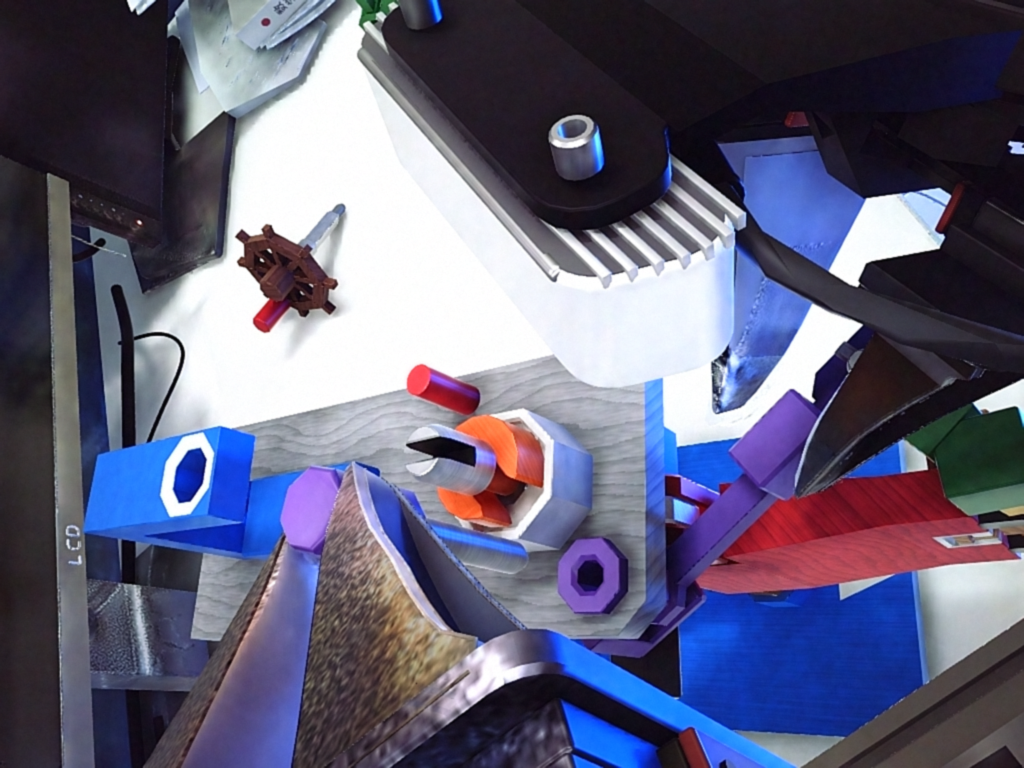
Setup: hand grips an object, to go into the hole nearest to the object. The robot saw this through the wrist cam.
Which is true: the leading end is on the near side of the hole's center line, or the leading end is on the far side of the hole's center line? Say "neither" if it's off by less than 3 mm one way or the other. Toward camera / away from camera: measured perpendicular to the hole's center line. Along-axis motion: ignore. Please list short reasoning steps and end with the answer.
Leading end at (521, 559), hole at (587, 575)
Gap along the axis ≈ 29.8 mm
Pushed straight in, it lands at (595, 576)
Its miss has a component of 7.9 px to the near side
Scale that way ≈ 3.47 px/mm
Offset = 7.9 / 3.47 = 2.3 mm
Answer: neither
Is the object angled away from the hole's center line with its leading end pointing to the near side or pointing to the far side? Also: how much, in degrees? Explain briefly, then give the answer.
Leading end at (521, 559)
50 mm back along its center line: (364, 521)
If it were straight, that would be at (350, 520)
The difference has a component of 12.7 px to the near side
At about 3.82 px/mm, that's 12.7 / 3.82 = 3.3 mm
Its rear end leans asin(3.3 / 50) = 4° that way, so its leading end points to the far side
Answer: 4° to the far side
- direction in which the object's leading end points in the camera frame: [0.56, 0.29, 0.78]
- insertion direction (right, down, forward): [0.61, 0.28, 0.74]
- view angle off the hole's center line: 34°
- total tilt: 4°
